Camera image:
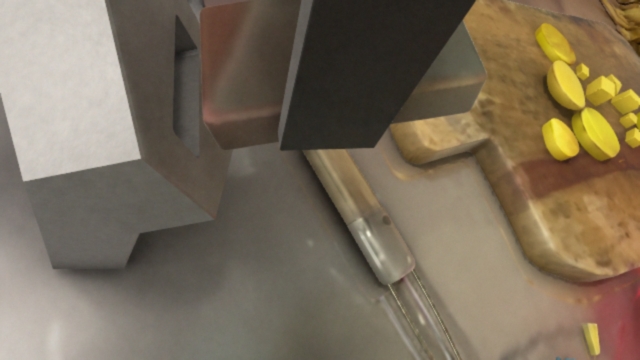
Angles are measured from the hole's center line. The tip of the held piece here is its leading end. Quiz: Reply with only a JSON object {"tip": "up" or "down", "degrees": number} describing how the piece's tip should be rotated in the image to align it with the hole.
{"tip": "down", "degrees": 3}

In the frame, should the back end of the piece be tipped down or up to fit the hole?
up

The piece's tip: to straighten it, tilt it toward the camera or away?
Away, by 3°.

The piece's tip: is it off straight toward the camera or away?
Toward, by 3°.

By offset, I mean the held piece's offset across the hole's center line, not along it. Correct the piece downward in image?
Yes

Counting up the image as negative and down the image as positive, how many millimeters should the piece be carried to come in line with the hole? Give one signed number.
+0.8 mm

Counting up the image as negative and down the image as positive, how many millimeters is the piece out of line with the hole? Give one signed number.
-0.8 mm
